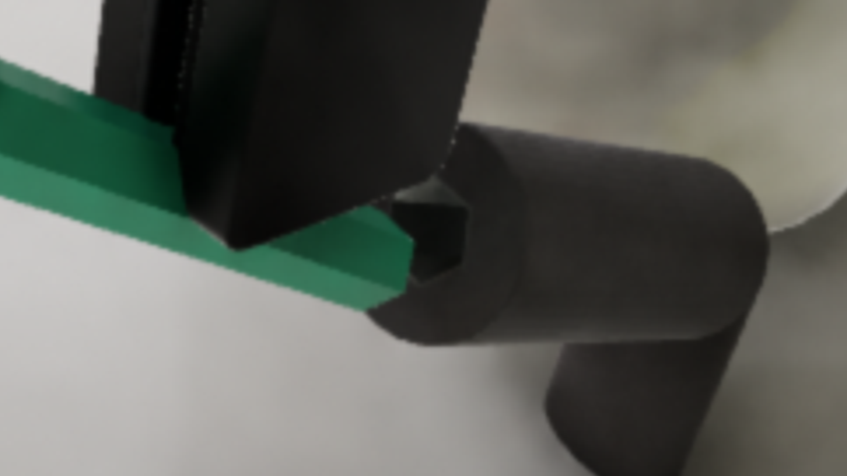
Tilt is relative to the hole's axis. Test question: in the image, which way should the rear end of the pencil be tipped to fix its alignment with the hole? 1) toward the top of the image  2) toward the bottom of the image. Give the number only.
2
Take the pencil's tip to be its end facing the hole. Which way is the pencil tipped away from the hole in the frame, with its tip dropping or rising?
dropping
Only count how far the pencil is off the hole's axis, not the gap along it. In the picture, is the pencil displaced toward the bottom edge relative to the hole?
Yes
